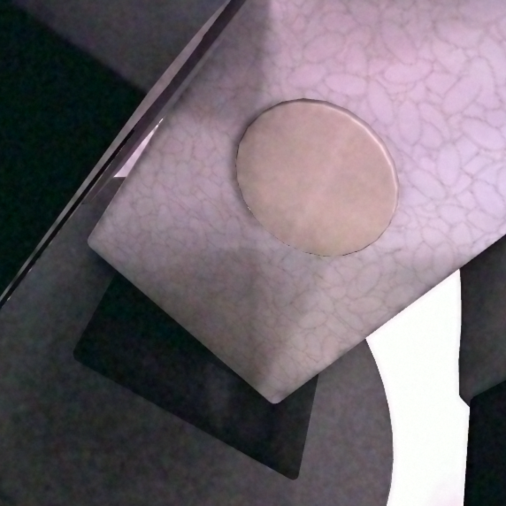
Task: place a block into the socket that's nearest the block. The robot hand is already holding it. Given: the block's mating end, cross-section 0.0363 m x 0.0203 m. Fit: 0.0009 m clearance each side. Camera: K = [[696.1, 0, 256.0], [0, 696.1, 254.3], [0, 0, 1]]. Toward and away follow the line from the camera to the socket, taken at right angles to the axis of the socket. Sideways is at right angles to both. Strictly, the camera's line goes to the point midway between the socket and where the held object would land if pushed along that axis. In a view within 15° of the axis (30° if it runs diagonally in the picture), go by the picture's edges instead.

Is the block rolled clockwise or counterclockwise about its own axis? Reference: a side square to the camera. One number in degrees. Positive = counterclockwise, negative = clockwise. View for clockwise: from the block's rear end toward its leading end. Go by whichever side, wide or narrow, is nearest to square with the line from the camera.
+2
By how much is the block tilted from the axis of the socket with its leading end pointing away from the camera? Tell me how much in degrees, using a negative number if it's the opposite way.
+1
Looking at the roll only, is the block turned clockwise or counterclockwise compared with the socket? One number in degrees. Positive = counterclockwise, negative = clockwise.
-13
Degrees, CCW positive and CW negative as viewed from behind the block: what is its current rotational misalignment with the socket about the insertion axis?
-13°
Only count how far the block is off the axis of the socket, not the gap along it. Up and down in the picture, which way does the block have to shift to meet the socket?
Down
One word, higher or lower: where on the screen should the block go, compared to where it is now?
lower
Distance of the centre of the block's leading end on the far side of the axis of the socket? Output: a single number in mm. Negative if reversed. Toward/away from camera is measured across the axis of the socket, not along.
+5.9
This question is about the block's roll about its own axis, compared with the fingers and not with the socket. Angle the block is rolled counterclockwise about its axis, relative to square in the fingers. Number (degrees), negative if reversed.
-15
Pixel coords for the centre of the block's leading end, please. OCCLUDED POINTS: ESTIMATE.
(211, 287)
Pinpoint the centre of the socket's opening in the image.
(209, 363)
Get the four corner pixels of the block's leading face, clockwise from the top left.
(81, 244), (156, 180), (322, 325), (273, 409)
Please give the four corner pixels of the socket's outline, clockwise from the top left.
(127, 251), (320, 368), (297, 483), (70, 356)
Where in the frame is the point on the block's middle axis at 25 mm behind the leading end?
(300, 191)
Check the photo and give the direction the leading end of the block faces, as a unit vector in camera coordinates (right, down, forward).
[-0.51, 0.54, 0.67]
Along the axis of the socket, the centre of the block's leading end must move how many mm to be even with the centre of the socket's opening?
5.8 mm
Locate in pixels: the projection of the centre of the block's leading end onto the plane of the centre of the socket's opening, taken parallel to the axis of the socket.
(193, 306)
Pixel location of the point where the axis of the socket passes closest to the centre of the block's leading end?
(228, 345)
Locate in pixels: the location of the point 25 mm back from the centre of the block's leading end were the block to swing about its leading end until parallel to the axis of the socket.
(302, 189)
